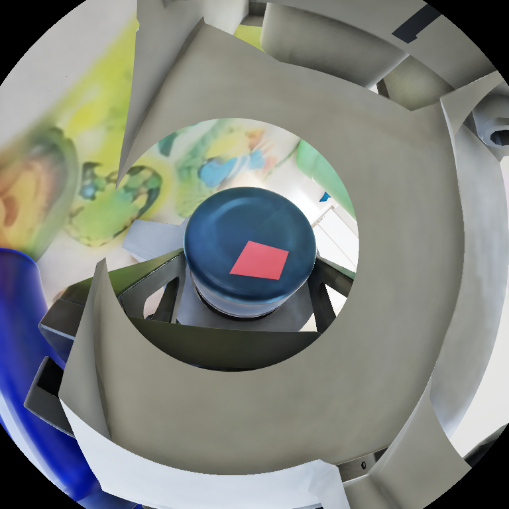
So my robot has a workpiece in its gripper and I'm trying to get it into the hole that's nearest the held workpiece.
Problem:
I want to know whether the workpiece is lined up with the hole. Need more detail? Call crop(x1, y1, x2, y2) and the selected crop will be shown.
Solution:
crop(130, 160, 340, 370)
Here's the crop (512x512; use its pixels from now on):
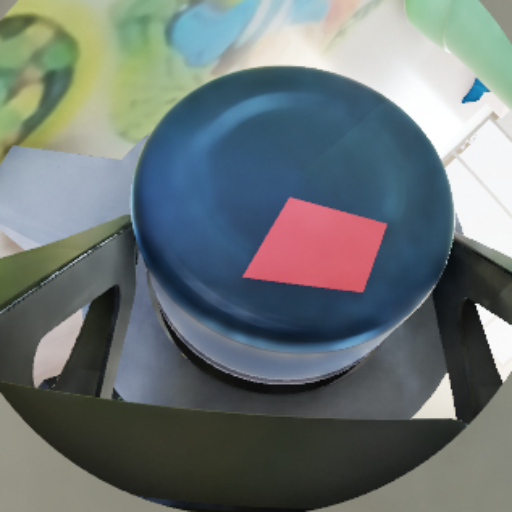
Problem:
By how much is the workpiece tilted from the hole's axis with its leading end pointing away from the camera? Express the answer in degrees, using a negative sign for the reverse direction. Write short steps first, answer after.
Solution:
If it were straight, the workpiece would be seen about 17° from end-on
It's seen about 26° from end-on
Its back end leans 26 - 17 = 9° away from the camera, so its leading end points towards the camera
Final answer: -9
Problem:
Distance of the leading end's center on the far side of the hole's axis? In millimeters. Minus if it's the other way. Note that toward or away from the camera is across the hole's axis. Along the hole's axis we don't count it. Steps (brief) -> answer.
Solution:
Leading end at (281, 256), hole at (278, 260)
Gap along the axis ≈ 6.2 mm
Pushed straight in, it lands at (279, 262)
Its miss has a component of 2.0 px towards the camera
Scale that way ≈ 3.37 px/mm
Offset = 2.0 / 3.37 = 0.6 mm
Final answer: -0.6
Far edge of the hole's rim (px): (300, 146)
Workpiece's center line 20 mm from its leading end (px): (290, 220)
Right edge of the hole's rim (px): (406, 284)
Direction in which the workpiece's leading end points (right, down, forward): [-0.15, 0.47, 0.87]
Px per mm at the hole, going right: 3.5
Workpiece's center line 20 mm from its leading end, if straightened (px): (286, 231)
